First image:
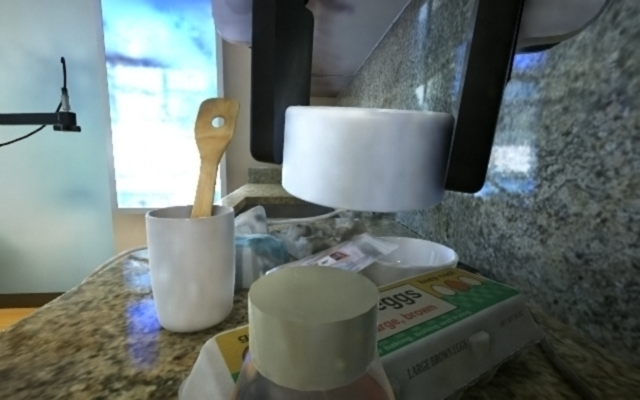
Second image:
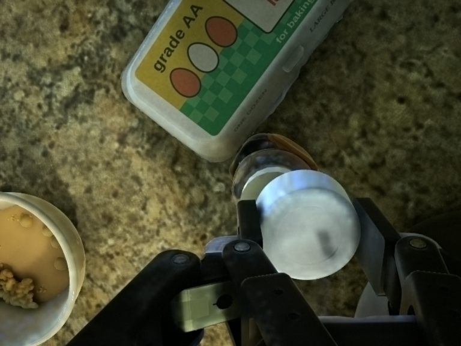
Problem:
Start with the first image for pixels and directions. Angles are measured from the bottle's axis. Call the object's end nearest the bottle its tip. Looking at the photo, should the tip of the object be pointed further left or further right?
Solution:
It should be pointed further right.

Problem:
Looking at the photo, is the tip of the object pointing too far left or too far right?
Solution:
It's pointing too far left.

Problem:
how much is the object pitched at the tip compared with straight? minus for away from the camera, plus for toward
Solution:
-10°

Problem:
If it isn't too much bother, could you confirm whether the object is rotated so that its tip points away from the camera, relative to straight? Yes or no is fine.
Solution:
Yes

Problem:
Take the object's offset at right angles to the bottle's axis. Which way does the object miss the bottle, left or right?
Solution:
right

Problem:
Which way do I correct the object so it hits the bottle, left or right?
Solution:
left

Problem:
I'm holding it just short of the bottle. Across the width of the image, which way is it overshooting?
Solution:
To the right.
